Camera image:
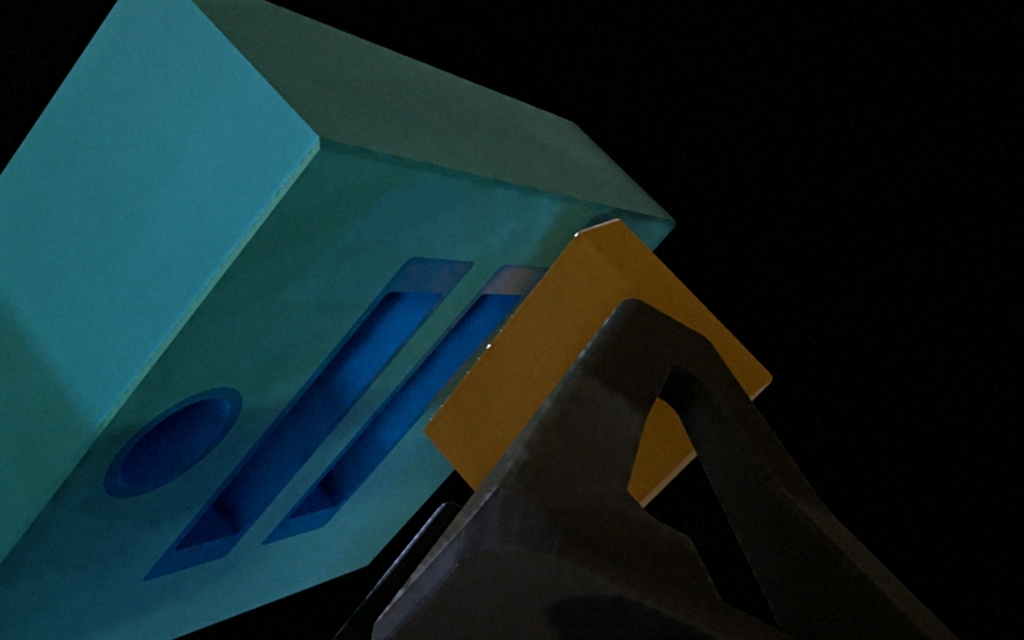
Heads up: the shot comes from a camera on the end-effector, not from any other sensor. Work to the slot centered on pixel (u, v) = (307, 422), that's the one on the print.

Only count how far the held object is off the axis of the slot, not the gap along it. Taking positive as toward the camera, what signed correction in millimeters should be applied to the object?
+23.0 mm

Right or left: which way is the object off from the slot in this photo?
It's off to the right.

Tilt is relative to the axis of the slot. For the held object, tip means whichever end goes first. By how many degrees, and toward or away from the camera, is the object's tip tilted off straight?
3 degrees, toward the camera.

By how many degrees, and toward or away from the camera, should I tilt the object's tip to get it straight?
3 degrees, away from the camera.
